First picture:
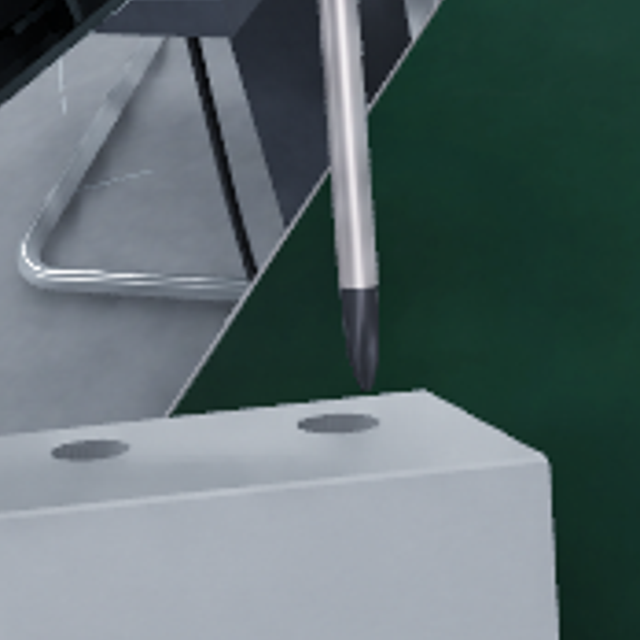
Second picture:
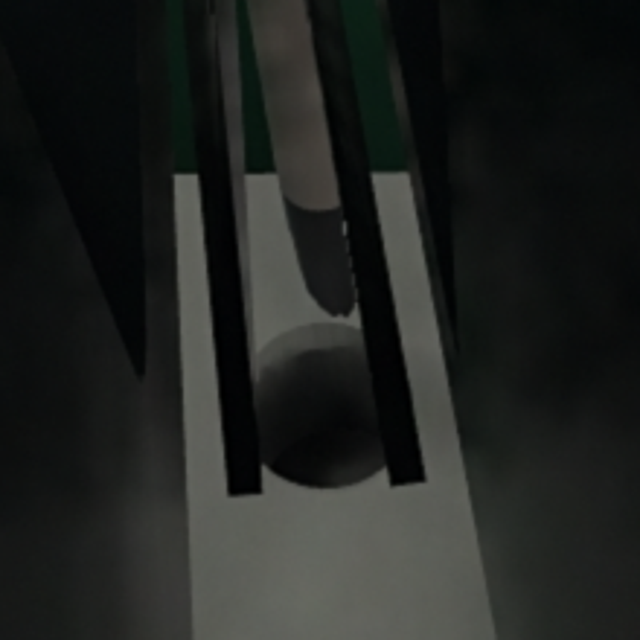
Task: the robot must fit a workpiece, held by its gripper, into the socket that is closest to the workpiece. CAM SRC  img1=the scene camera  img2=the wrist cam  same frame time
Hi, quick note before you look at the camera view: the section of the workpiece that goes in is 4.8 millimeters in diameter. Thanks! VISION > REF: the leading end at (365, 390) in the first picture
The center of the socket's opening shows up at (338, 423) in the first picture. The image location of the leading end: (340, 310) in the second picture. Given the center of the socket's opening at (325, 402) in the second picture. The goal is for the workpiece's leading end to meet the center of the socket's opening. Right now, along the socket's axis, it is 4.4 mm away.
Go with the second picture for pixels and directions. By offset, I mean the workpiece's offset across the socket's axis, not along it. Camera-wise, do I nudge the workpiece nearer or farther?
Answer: nearer
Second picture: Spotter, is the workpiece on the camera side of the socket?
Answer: No
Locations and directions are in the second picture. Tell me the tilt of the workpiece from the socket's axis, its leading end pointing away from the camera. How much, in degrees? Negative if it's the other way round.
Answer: -0.9
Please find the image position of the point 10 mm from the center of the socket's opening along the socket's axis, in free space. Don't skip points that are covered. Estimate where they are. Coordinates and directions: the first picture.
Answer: (332, 349)
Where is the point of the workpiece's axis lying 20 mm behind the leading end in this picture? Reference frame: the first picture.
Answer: (356, 239)
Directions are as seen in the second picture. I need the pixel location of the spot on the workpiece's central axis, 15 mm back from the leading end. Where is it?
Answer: (318, 161)
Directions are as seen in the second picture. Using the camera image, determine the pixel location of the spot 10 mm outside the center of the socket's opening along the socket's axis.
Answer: (311, 313)
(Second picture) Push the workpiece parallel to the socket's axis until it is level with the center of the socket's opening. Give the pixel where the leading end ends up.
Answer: (345, 348)
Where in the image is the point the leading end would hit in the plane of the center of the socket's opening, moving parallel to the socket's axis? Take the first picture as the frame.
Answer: (368, 422)
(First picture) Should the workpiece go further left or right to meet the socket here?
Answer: left
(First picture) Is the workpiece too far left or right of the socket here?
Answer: right
